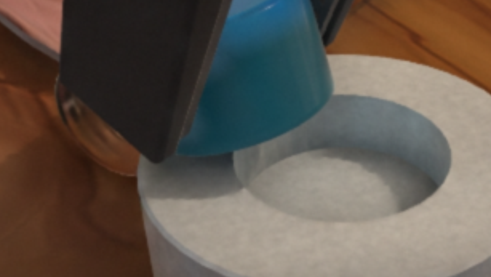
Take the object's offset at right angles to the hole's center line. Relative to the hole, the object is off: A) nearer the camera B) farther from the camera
B
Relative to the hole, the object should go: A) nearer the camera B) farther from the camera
A
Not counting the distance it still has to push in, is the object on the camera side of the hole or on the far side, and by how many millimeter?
On the far side, 5.7 mm.
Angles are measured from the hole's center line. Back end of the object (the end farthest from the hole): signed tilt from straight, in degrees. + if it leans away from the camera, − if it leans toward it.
10°
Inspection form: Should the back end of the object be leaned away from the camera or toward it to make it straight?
The back end should be leaned 10° toward the camera.
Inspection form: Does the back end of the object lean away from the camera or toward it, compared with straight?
The back end leans 10° away from the camera.
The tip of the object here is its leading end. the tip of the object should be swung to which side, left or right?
left
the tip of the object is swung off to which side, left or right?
right
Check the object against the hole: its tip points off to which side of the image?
Right
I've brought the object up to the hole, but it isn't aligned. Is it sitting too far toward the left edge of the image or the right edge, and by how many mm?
The left edge, 16.5 mm
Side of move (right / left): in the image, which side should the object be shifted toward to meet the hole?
Right
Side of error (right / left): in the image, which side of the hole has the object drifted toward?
Left
